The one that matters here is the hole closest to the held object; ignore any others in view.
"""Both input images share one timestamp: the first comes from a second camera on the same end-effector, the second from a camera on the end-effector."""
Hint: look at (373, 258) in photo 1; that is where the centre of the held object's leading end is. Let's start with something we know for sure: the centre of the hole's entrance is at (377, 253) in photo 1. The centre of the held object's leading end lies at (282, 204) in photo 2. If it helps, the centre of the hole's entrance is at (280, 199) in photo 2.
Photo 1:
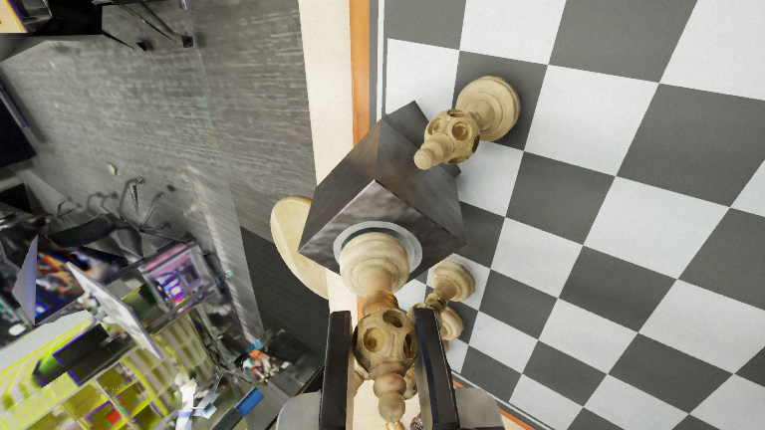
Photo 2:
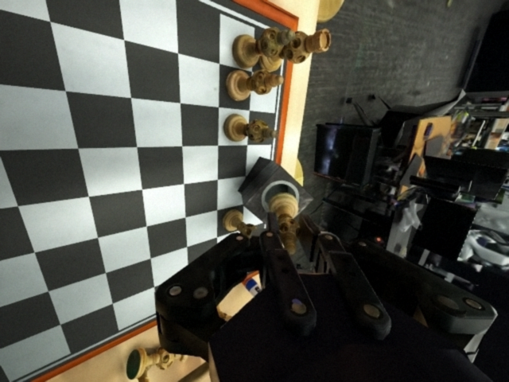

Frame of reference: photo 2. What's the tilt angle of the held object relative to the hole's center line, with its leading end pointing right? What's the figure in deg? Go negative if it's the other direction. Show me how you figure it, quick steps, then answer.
Leading end at (282, 204)
50 mm back along its center line: (289, 234)
If it were straight, that would be at (298, 225)
The difference has a component of 8.4 px left
At about 1.25 px/mm, that's 8.4 / 1.25 = 6.7 mm
Its rear end leans asin(6.7 / 50) = 8° that way, so its leading end points right
Final answer: 8
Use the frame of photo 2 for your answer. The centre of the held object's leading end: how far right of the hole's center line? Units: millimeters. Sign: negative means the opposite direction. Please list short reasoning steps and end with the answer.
Leading end at (282, 204), hole at (280, 199)
Gap along the axis ≈ 6.2 mm
Pushed straight in, it lands at (281, 202)
Its miss has a component of 1.1 px right
Scale that way ≈ 0.94 px/mm
Offset = 1.1 / 0.94 = 1.2 mm
Final answer: 1.2
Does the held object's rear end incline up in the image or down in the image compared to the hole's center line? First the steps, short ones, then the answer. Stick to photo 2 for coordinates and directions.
Leading end at (282, 204)
50 mm back along its center line: (289, 234)
If it were straight, that would be at (298, 225)
The difference has a component of 9.3 px down in the image
At about 1.18 px/mm, that's 9.3 / 1.18 = 7.9 mm
Its rear end leans asin(7.9 / 50) = 9° that way, so its leading end points up in the image
Final answer: Down
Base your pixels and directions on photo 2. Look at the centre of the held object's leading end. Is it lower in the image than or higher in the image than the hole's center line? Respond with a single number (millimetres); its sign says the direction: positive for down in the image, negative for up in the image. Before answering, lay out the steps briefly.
Leading end at (282, 204), hole at (280, 199)
Gap along the axis ≈ 6.2 mm
Pushed straight in, it lands at (281, 202)
Its miss has a component of 3.8 px down in the image
Scale that way ≈ 0.92 px/mm
Offset = 3.8 / 0.92 = 4.1 mm
Final answer: 4.1
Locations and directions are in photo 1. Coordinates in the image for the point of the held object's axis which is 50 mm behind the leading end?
(383, 359)
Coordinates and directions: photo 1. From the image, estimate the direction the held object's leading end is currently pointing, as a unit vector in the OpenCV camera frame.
[-0.09, -0.53, 0.84]
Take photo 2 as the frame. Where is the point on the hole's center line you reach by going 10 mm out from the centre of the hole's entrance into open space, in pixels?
(282, 202)
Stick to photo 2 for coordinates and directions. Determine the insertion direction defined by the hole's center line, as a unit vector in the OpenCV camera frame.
[-0.10, -0.26, 0.96]
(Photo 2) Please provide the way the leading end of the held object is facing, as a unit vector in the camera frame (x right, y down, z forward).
[0.04, -0.41, 0.91]
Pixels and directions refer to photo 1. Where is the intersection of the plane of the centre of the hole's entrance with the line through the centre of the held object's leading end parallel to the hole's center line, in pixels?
(374, 247)
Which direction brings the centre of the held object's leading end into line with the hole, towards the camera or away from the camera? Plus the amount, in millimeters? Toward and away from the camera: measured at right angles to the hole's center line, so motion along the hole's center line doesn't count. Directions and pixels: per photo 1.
Away, 4.0 mm
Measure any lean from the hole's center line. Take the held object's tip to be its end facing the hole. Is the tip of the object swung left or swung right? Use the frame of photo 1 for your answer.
It's swung left.
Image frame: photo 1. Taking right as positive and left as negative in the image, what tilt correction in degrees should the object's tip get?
7°
